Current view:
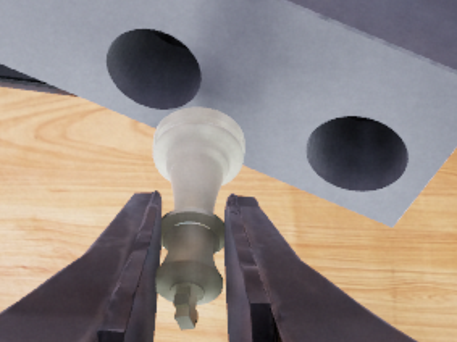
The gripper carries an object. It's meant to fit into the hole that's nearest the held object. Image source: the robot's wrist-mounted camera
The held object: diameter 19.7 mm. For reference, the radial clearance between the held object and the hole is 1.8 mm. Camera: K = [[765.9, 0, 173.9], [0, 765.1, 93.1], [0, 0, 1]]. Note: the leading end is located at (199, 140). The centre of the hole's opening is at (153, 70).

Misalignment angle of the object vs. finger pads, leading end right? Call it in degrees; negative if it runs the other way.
3
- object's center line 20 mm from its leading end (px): (193, 209)
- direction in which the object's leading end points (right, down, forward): [0.08, -0.63, 0.77]
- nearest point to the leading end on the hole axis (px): (129, 117)
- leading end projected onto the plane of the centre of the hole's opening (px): (217, 92)
